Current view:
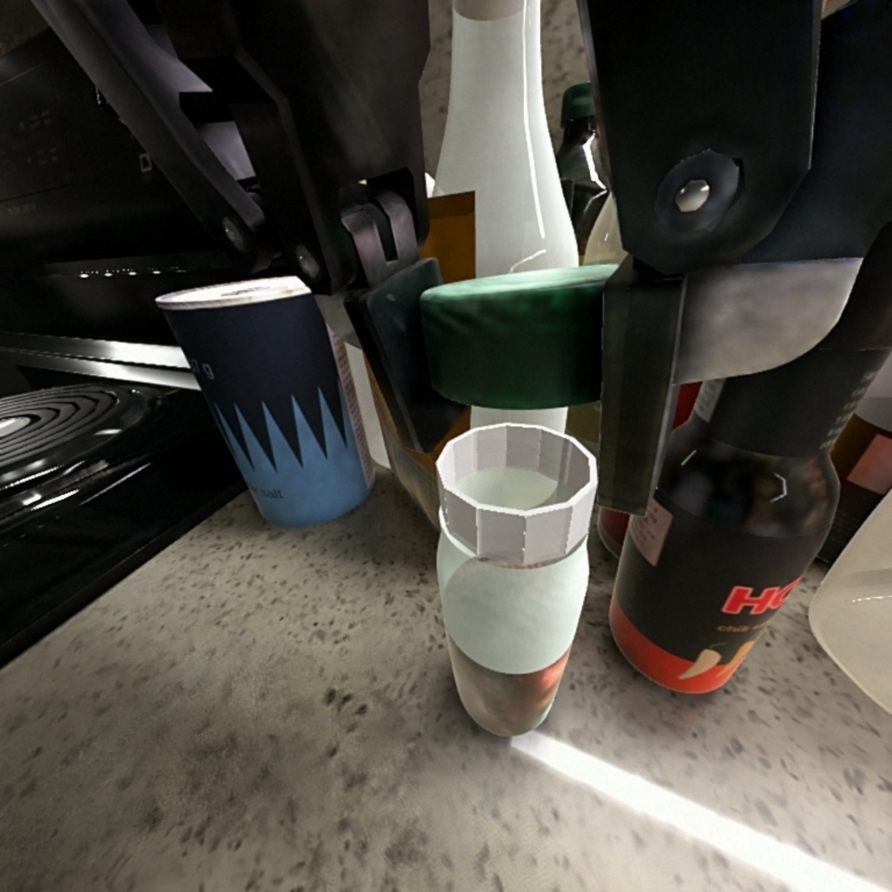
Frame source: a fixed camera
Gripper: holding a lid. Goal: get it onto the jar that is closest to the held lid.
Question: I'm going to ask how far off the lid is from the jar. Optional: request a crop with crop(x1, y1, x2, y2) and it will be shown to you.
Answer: crop(350, 180, 700, 530)
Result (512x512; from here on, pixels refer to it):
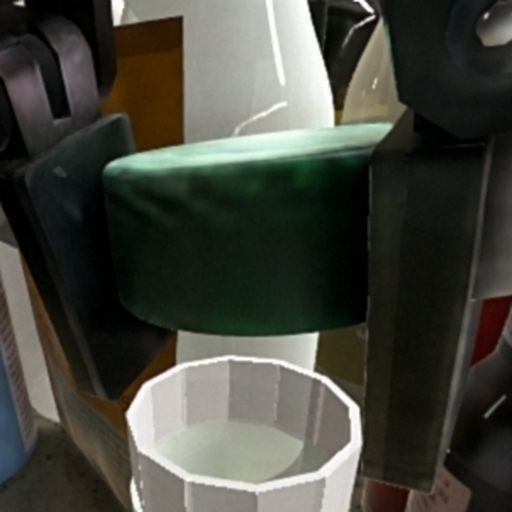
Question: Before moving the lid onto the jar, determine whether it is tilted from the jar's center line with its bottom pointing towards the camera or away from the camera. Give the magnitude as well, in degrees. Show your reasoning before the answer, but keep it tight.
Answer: If it were straight, the lid would be seen about 70° from end-on
It's seen about 72° from end-on
Its back end leans 72 - 70 = 2° away from the camera, so its bottom points towards the camera
Answer: Towards, 2 degrees
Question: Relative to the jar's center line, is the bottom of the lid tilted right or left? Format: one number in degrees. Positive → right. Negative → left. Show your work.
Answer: Bottom at (263,279)
10 mm back along its center line: (262,205)
If it were straight, that would be at (267,205)
The difference has a component of 4.8 px left
At about 7.82 px/mm, that's 4.8 / 7.82 = 0.6 mm
Its back end leans asin(0.6 / 10) = 3° that way, so its bottom points right
Answer: 3
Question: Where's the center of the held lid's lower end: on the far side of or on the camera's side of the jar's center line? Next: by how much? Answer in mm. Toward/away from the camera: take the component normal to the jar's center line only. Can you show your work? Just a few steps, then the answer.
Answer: Bottom at (263,279), jar at (240,410)
Gap along the axis ≈ 20.2 mm
Pushed straight on, it lands at (255,398)
Its miss has a component of 12.8 px away from the camera
Scale that way ≈ 3.48 px/mm
Offset = 12.8 / 3.48 = 3.7 mm
Answer: Far side, 3.7 mm
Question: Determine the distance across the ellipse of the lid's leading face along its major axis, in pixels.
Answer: 309 px
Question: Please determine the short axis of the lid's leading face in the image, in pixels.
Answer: 99 px
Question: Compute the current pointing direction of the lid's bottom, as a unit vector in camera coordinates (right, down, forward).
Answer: [0.12, 0.87, 0.48]
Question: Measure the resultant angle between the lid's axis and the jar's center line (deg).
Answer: 4 degrees
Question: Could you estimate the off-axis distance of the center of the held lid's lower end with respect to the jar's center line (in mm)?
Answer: 4.4 mm
